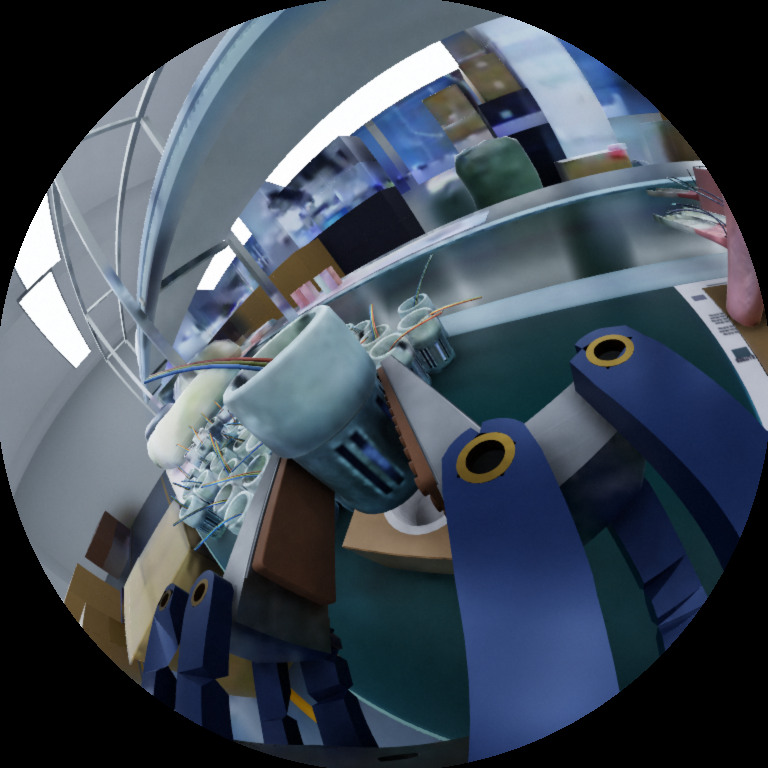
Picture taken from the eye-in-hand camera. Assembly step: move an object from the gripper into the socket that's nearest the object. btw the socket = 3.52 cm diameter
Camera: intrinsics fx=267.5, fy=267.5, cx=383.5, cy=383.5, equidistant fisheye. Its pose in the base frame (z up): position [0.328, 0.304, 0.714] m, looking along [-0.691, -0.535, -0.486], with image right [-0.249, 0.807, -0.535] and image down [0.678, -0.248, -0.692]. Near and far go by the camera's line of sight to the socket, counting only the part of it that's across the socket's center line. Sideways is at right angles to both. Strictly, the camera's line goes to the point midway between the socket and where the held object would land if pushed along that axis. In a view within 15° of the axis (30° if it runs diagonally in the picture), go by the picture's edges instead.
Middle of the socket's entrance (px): [423, 489]
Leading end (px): [385, 468]
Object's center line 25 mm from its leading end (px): [338, 421]
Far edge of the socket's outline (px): [402, 470]
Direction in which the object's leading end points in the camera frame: [0.53, 0.70, 0.48]
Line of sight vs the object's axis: 47°
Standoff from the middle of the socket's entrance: 33.9 mm
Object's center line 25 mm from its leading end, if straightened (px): [337, 422]
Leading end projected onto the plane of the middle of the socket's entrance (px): [428, 507]
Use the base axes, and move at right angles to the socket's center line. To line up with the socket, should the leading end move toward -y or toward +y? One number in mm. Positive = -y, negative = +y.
4.4
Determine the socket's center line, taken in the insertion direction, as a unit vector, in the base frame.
[0.00, 0.00, -1.00]
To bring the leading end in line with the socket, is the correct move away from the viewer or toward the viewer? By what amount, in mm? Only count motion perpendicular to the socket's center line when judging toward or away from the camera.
9.2 mm away
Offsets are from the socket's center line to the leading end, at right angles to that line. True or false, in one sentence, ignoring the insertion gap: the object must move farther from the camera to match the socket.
True, it must move farther from the camera.
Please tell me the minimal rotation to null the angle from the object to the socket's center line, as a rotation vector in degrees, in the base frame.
[0, 0, 0]
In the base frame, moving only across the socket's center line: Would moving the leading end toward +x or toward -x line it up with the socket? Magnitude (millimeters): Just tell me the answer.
9.2 mm -x
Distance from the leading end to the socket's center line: 10.2 mm
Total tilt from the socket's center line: 0°
